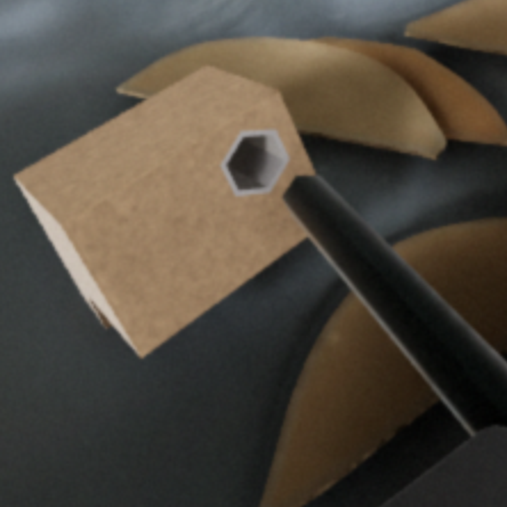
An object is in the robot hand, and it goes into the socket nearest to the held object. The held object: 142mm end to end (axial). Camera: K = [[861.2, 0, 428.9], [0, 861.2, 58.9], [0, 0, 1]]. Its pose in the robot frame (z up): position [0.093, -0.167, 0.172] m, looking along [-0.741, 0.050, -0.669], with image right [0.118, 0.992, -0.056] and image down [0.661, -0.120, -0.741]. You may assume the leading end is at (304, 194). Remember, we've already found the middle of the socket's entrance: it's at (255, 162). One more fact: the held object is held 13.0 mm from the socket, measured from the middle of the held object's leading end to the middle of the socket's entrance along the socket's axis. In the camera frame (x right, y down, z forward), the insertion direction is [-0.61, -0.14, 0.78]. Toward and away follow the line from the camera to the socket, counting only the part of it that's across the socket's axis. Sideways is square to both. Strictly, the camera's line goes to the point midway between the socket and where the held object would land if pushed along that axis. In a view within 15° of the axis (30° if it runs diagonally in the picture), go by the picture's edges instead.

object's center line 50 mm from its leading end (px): (423, 325)
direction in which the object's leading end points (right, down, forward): [-0.45, -0.22, 0.87]
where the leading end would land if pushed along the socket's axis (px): (271, 177)
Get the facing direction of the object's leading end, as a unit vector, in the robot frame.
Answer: [-0.84, -0.38, -0.39]
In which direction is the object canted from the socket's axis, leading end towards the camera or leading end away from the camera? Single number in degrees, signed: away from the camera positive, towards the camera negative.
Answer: 7.0
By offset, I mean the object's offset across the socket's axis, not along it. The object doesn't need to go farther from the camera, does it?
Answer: No, it doesn't.
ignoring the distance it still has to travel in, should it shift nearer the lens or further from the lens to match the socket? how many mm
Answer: nearer the lens, 5 mm
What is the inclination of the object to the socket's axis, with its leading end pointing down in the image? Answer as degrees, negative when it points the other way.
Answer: -9.3
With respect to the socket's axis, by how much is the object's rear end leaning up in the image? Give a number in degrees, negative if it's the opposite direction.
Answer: -9.3
